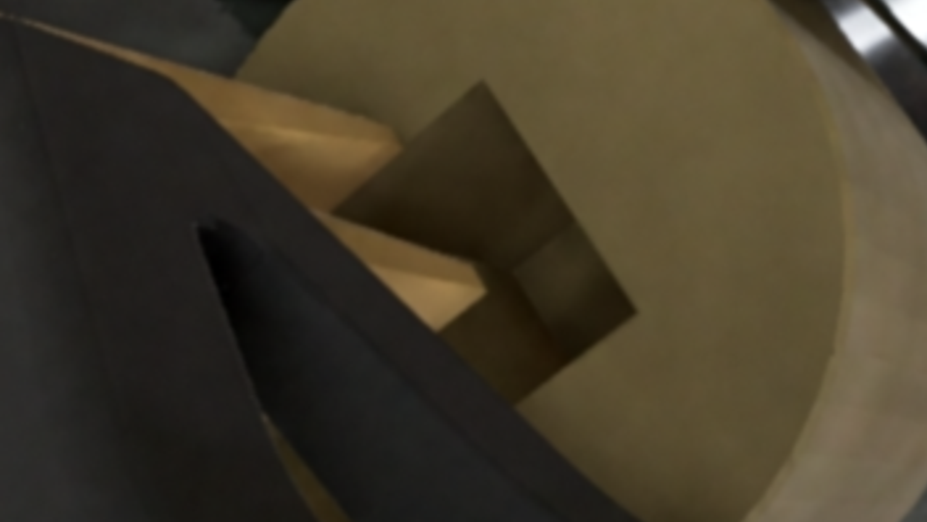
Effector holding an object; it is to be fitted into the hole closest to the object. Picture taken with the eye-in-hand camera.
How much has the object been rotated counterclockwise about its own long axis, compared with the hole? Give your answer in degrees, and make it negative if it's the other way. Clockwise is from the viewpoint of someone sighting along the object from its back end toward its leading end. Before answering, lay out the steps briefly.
Across its leading end, its midline runs from x=334, y=290 to x=436, y=206
Matched to the hole, that would run from x=335, y=292 to x=435, y=204
So it's rolled about 2° clockwise
So: -2
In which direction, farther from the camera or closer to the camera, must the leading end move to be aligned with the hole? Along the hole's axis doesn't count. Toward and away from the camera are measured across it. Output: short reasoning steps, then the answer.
Leading end at x=384, y=249, hole at x=469, y=261
Gap along the axis ≈ 1.3 mm
Pushed straight in, it lands at x=393, y=251
Its miss has a component of 76.3 px farther from the camera
Scale that way ≈ 12.09 px/mm
Offset = 76.3 / 12.09 = 6.3 mm
So: Closer
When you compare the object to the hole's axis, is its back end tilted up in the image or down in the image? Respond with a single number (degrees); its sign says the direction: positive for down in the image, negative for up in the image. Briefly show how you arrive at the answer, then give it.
Leading end at x=384, y=249
10 mm back along its center line: x=305, y=233
If it were straight, that would be at x=309, y=229
The difference has a component of 5.5 px down in the image
At about 14.85 px/mm, that's 5.5 / 14.85 = 0.4 mm
Its back end leans asin(0.4 / 10) = 2° that way, so its leading end points up in the image
So: 2
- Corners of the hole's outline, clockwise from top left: x=320, y=217, x=482, y=77, x=638, y=312, x=456, y=450
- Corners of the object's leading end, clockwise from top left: x=290, y=209, x=389, y=124, x=487, y=292, x=380, y=375
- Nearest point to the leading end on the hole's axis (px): x=461, y=259
